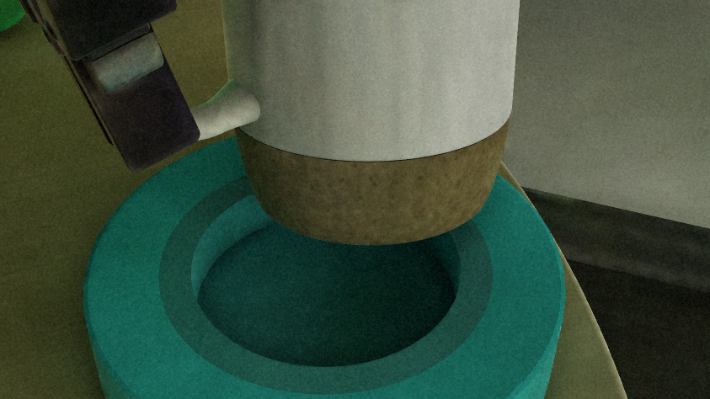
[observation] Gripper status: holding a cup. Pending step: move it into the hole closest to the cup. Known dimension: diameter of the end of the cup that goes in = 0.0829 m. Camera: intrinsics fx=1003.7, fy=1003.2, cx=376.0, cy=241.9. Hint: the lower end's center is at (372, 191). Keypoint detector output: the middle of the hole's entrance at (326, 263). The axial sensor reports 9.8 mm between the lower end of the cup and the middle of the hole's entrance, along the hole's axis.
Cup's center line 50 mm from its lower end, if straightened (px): (376, 59)
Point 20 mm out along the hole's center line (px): (326, 215)
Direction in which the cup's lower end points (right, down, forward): [0.01, 0.87, 0.49]

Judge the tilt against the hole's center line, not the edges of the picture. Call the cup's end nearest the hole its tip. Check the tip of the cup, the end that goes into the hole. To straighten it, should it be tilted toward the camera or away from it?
Away from it
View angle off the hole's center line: 45.8 degrees
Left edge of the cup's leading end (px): (257, 193)

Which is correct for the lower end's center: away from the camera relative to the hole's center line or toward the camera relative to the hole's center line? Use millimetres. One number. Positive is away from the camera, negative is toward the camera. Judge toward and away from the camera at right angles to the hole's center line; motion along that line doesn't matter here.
24

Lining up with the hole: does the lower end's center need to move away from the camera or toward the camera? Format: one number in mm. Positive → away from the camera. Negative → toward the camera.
-24
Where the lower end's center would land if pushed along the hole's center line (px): (371, 213)

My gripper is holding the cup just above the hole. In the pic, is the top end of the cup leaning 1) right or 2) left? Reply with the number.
2

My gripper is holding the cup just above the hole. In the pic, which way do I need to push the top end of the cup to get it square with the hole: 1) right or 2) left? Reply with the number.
1
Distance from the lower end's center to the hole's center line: 28 mm
